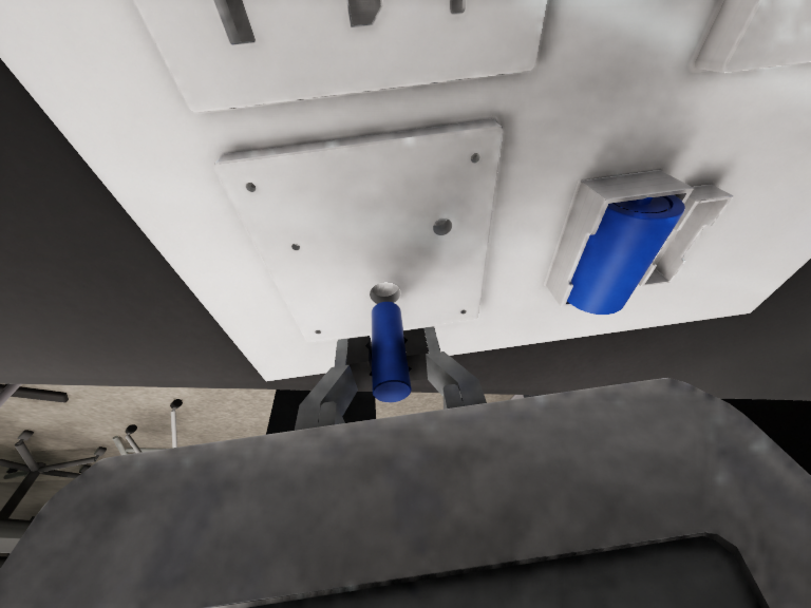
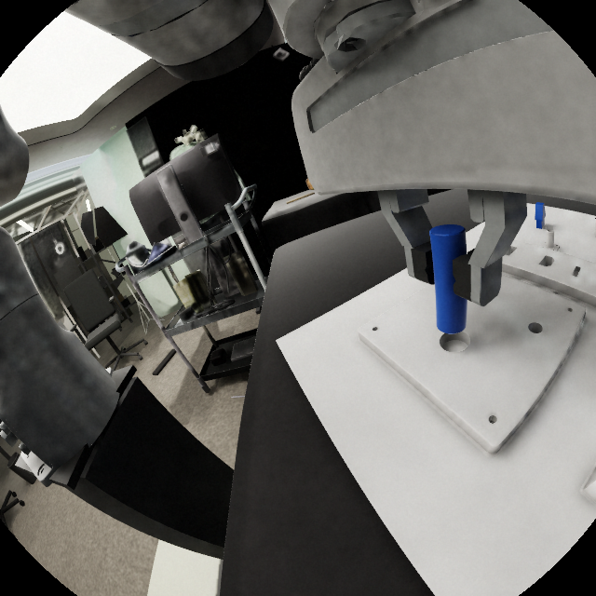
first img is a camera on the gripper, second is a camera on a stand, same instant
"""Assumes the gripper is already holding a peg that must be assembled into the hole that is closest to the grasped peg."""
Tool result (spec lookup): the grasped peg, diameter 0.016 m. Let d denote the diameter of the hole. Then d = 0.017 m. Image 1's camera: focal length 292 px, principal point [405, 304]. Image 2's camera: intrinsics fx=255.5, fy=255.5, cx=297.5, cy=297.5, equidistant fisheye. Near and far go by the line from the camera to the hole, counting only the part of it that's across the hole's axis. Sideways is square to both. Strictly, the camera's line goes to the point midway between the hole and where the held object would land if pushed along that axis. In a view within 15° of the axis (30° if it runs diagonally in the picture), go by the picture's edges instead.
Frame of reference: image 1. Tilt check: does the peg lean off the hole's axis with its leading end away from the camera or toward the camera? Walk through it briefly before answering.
If it were straight, the peg would be seen about 46° from end-on
It's seen about 42° from end-on
Its rear end leans 46 - 42 = 4° toward the camera, so its leading end points away from the camera
=> away
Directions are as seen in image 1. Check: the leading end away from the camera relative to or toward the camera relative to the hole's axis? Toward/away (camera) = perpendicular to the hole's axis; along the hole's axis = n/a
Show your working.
Image 1: leading end at [386, 312], hole at [385, 294]
Image 2: leading end at [451, 324], hole at [454, 340]
Let g be the gap along the axis, d the offset away from image 1's camera, and s the offset to the right in image 1
s ≈ -0.4 mm
In image 1 it looks 9.7 mm out along the axis: 0.68 g + 0.74 d = 9.7
In image 2 it looks 8.0 mm out along the axis: 0.74 g - 0.48 d - 0.48 s = 8.0
Solving: g = 11.9 mm, d = 2.1 mm
=> away
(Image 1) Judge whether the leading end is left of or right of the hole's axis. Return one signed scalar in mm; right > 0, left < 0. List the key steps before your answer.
Leading end at [386, 312], hole at [385, 294]
Gap along the axis ≈ 12.0 mm
Pushed straight in, it lands at [384, 297]
Its miss has a component of 0.7 px left
Scale that way ≈ 1.78 px/mm
Offset = 0.7 / 1.78 = 0.4 mm
=> -0.4
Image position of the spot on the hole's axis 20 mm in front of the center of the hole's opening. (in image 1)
[387, 320]
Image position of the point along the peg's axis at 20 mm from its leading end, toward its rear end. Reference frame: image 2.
[451, 289]
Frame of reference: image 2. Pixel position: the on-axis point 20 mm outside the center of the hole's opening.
[454, 310]
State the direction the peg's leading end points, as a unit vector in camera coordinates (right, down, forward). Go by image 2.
[0.30, 0.86, 0.41]
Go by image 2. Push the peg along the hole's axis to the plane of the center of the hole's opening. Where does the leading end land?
[451, 342]
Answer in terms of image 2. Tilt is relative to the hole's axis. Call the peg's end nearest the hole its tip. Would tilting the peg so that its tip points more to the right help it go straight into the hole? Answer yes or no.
yes
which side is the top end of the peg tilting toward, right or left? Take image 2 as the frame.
right
